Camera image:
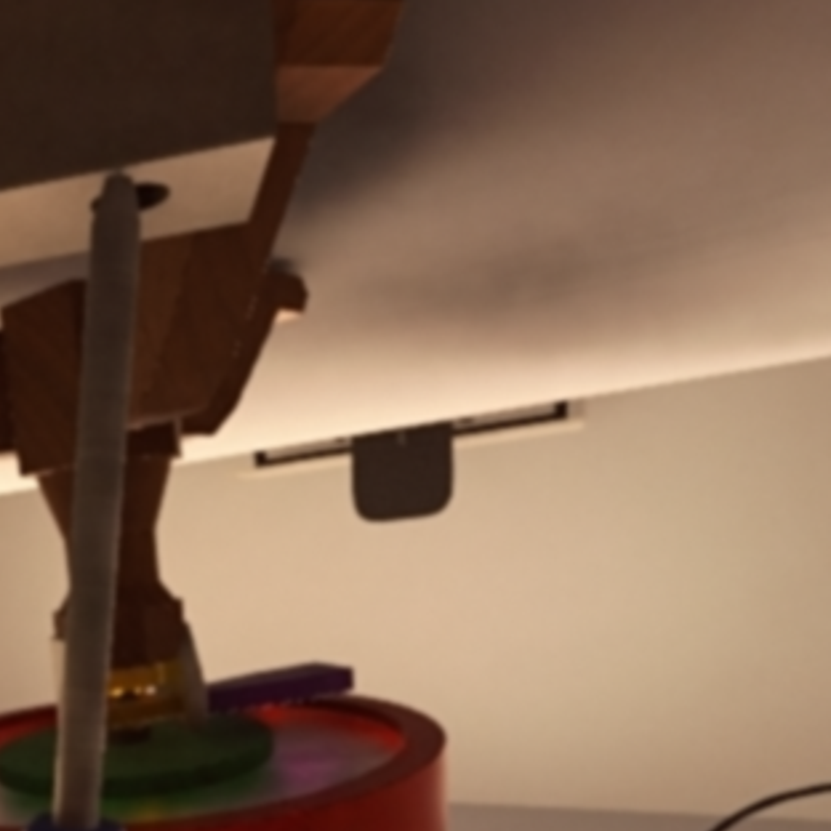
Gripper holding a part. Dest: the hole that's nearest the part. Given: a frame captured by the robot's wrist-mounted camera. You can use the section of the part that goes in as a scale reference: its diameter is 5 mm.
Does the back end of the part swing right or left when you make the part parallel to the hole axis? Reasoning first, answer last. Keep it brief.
Leading end at [119, 180]
50 mm back along its center line: [84, 685]
If it were straight, that would be at [162, 681]
The difference has a component of 76.7 px left
At about 9.07 px/mm, that's 76.7 / 9.07 = 8.5 mm
Its back end leans asin(8.5 / 50) = 10° that way, so its leading end points right
=> Right
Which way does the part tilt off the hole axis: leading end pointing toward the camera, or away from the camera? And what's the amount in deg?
Away, 3°
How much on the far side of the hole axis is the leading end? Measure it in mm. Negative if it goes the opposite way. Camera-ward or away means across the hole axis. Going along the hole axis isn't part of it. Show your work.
Leading end at [119, 180], hole at [129, 199]
Gap along the axis ≈ 1.2 mm
Pushed straight in, it lands at [117, 166]
Its miss has a component of 34.9 px toward the camera
Scale that way ≈ 3.75 px/mm
Offset = 34.9 / 3.75 = 9.3 mm
=> -9.3
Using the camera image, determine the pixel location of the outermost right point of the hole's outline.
[170, 191]
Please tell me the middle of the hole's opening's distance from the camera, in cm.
11.0 cm
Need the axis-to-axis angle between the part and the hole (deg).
10°
